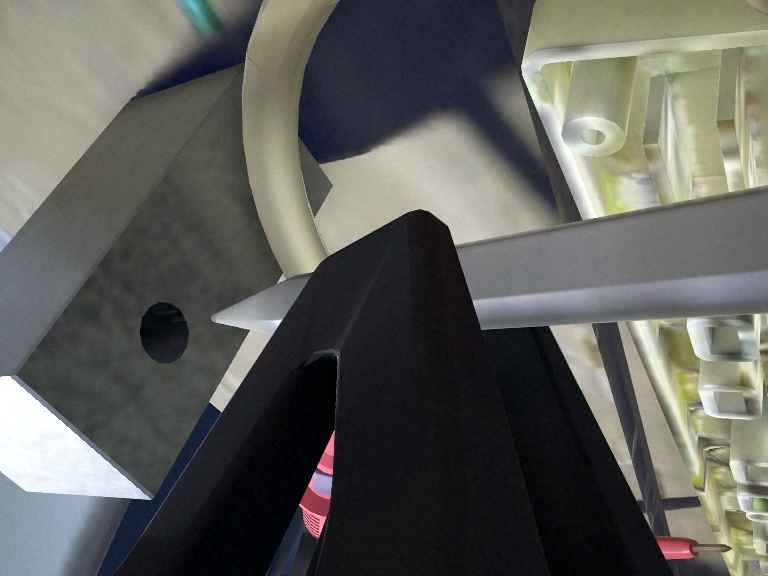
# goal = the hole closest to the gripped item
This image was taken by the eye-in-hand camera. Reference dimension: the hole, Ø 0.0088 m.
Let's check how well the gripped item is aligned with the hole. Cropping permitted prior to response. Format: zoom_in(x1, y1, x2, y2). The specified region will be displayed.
zoom_in(20, 130, 420, 530)
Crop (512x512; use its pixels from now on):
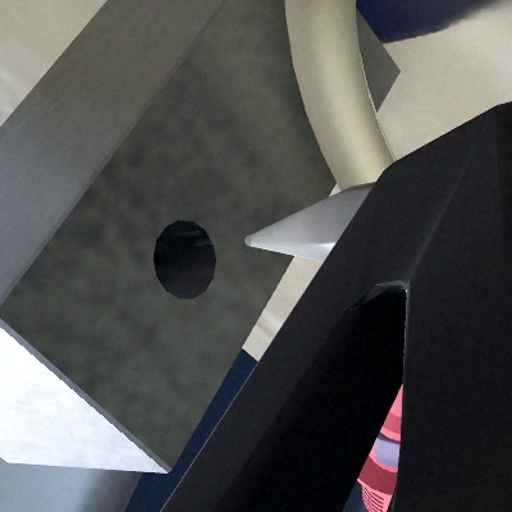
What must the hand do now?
Tilt the gripped item's back end 14.4° to the far side, pivoting on its leading end. Move the gripped item 1 mm toward the bottom of the picture and 3 mm to the far side. Then guide it straight in.
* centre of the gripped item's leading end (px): (249,240)
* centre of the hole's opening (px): (185,259)
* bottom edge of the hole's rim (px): (189,299)
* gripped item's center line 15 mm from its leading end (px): (329,230)
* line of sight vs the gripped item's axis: 28.7°
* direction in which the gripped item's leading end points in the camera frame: [-0.63, 0.09, 0.77]
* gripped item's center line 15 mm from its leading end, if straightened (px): (360,228)
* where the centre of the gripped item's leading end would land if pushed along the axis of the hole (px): (163,250)
